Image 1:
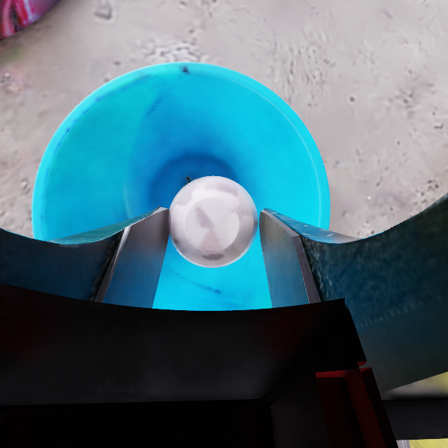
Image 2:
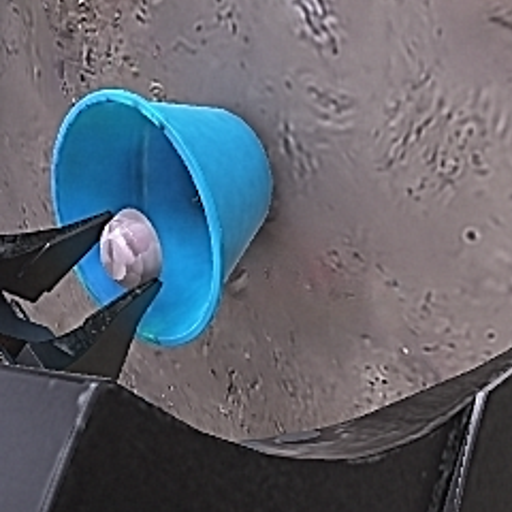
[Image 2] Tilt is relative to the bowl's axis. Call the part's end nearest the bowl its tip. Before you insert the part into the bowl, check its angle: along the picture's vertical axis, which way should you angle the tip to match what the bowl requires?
Up
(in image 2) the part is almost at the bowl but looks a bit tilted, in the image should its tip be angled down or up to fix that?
its tip should be angled up.
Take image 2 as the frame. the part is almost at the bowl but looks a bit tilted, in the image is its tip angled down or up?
its tip is angled down.
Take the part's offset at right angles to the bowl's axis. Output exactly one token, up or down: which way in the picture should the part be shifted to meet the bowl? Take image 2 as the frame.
up
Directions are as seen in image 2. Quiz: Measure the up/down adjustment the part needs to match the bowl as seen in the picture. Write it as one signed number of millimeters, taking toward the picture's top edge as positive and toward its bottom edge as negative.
+15.6 mm
